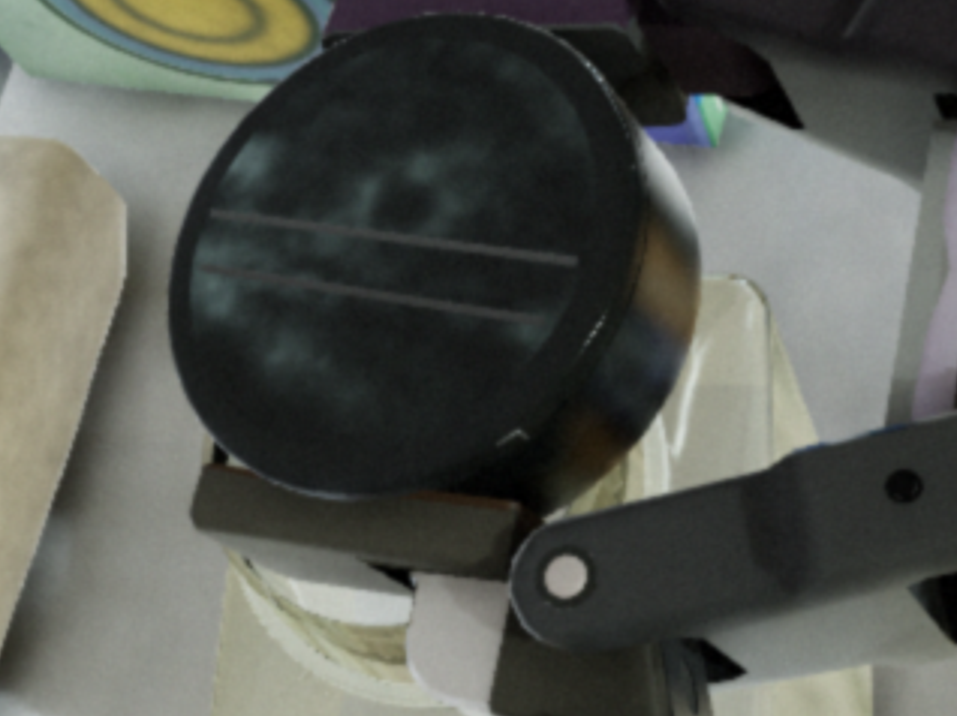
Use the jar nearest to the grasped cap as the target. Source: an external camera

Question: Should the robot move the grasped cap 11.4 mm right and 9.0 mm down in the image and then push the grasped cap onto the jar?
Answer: No. That move goes the wrong way. Swing the grasped cap's back end 8.6 deg right, pivoting on its lower end. Move the grasped cap 11.4 mm left and 9.0 mm down in the image. Then slide it straight on.
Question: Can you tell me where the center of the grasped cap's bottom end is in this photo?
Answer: (462, 310)
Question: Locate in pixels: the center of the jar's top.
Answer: (393, 430)
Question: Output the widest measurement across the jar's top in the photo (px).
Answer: 424
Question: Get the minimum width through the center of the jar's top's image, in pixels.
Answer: 371
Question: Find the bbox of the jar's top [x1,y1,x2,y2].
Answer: [200, 242, 605, 637]
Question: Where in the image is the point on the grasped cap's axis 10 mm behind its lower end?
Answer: (422, 274)
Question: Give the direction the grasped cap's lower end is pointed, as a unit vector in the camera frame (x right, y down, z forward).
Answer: [0.54, 0.39, 0.75]
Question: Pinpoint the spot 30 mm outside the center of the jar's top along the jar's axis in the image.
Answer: (298, 321)
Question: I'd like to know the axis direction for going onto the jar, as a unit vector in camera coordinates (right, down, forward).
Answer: [0.40, 0.43, 0.81]
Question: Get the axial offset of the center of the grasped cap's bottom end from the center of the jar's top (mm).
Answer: 8.6
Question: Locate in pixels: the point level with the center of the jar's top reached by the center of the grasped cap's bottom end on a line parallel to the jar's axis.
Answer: (484, 342)
